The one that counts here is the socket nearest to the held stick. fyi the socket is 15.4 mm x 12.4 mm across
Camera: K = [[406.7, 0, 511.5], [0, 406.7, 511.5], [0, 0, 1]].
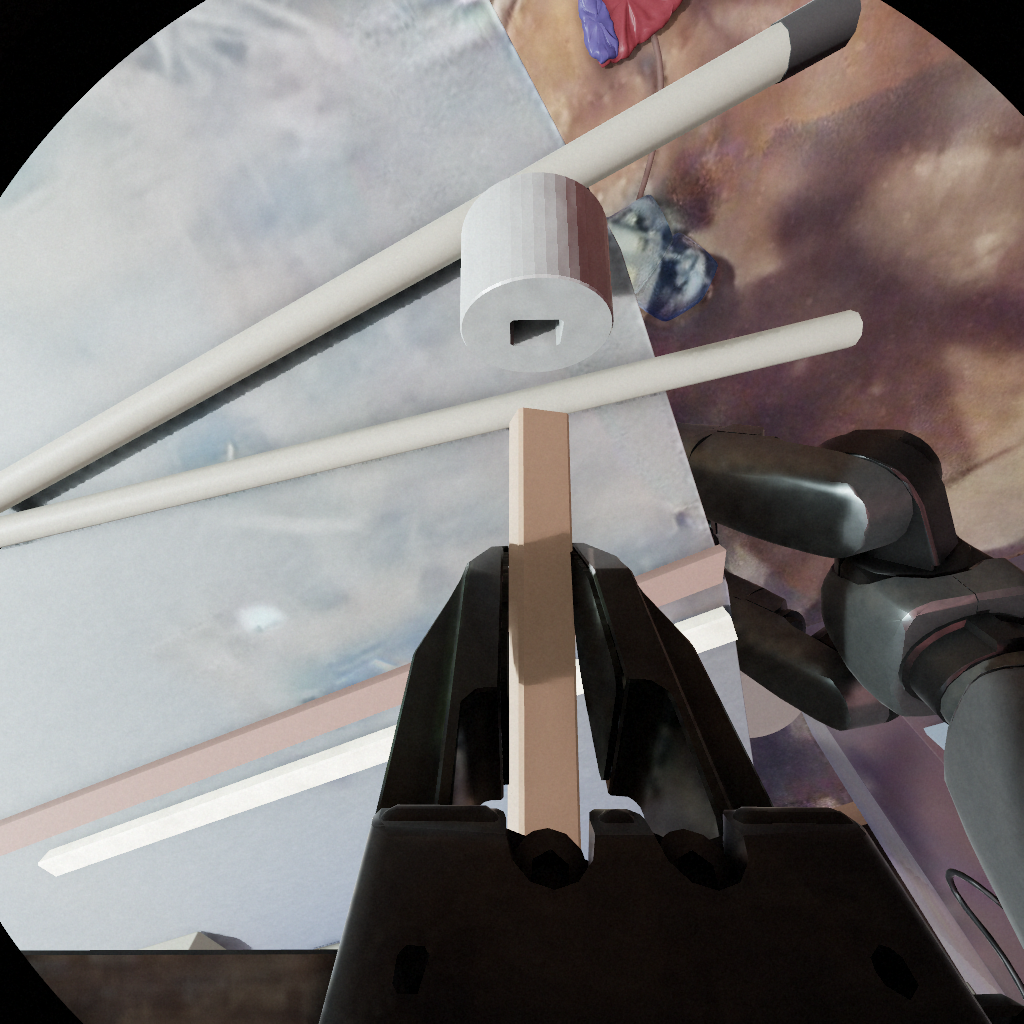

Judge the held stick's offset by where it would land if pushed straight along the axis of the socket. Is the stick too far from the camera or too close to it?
Too close to the camera, by 4.1 mm.
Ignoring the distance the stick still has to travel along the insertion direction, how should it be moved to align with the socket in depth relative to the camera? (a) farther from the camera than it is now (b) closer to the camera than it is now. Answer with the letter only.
a
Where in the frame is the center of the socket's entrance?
(536, 333)
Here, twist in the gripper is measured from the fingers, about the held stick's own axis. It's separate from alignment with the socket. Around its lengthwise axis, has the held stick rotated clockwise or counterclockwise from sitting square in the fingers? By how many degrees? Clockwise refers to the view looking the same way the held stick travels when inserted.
Clockwise, 14.9°
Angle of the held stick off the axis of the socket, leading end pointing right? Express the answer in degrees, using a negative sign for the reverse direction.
0.7
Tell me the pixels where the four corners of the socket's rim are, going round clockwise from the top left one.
(509, 320), (564, 319), (559, 345), (510, 346)
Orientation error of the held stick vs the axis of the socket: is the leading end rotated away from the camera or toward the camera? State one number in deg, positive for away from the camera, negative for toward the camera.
1.4
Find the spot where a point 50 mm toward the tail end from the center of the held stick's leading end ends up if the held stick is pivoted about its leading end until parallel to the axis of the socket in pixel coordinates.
(543, 606)
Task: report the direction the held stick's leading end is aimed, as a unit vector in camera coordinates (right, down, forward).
[0.00, -0.98, 0.21]
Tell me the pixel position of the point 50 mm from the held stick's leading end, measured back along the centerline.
(540, 606)
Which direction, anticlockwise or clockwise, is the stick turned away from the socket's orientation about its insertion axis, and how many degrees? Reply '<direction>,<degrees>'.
clockwise,15.6
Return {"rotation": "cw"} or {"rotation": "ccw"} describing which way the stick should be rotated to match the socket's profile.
{"rotation": "ccw"}
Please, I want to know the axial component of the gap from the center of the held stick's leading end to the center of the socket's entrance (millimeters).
28.8 mm
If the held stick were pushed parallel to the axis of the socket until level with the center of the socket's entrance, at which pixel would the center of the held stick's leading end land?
(536, 324)
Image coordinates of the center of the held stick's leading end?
(538, 419)
